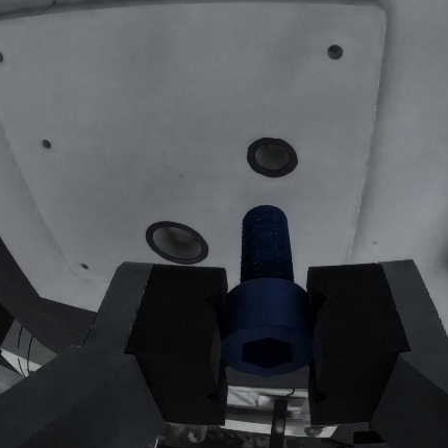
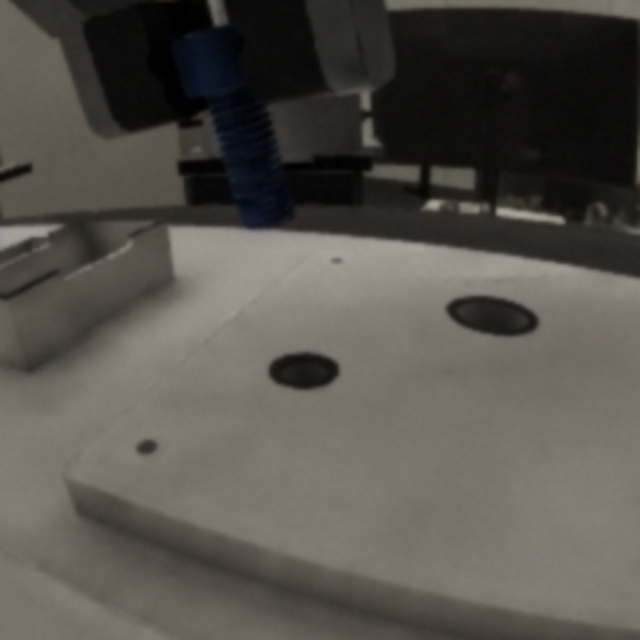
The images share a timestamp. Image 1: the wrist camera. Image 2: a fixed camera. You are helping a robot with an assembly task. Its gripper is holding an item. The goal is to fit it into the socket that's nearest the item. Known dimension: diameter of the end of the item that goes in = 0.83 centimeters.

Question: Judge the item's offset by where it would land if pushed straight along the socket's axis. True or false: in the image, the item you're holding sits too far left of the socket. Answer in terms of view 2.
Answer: True
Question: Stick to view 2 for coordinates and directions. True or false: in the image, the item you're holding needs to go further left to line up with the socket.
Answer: False
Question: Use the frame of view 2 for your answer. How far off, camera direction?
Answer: 6 mm too close to the camera.
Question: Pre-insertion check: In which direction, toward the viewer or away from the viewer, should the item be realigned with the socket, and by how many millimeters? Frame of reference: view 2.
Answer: Away from the viewer, 6 mm
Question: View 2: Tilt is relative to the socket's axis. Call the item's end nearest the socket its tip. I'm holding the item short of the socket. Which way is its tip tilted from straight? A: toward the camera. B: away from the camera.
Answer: B
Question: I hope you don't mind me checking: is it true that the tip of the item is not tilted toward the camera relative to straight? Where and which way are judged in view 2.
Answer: Yes
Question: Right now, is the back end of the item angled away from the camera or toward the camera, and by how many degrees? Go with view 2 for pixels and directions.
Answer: Toward the camera, 5 degrees
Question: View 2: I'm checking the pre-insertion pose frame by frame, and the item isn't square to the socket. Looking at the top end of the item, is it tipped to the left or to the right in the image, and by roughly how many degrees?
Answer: To the left, about 10°
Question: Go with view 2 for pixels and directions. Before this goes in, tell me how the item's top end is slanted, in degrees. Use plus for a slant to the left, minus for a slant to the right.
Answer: +10°
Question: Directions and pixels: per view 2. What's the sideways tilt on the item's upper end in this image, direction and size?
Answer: Left, 10°
